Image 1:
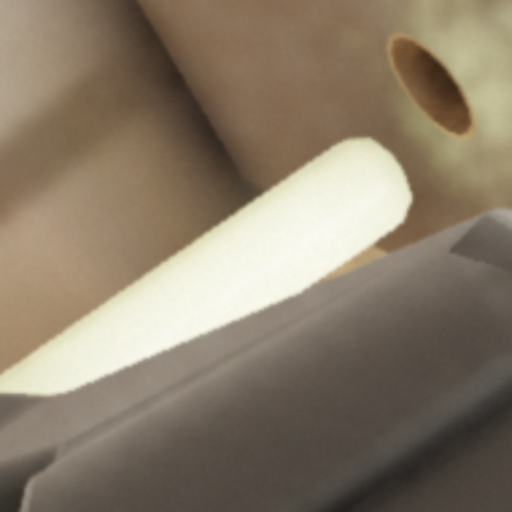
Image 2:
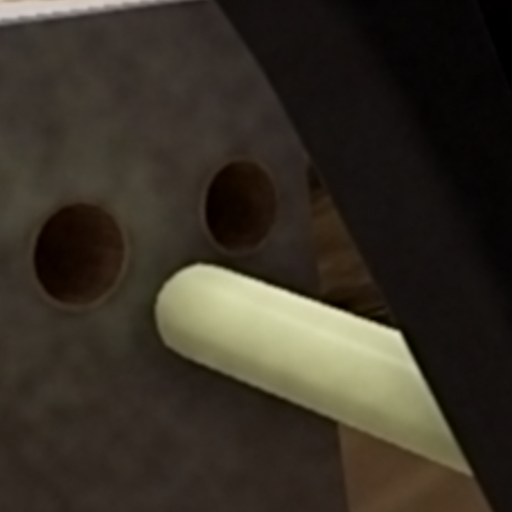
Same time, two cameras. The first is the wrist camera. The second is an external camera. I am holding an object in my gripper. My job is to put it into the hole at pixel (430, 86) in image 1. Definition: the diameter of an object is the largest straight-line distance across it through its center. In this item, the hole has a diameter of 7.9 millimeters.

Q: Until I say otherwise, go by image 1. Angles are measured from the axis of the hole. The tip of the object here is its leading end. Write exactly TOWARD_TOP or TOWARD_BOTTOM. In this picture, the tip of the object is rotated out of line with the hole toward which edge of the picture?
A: TOWARD_BOTTOM

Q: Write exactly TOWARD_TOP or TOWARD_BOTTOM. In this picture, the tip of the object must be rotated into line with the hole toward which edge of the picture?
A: TOWARD_TOP

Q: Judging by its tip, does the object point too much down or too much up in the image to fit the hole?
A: down

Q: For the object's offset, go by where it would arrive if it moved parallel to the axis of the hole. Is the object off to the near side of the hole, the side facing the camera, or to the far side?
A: far

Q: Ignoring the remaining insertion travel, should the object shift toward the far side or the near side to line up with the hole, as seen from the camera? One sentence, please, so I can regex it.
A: It should shift toward the near side.

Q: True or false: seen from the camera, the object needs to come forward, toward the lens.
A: True

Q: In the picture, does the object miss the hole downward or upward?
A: It misses downward in the picture.

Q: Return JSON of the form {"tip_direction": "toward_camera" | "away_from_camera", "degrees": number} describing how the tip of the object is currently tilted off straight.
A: {"tip_direction": "toward_camera", "degrees": 5}
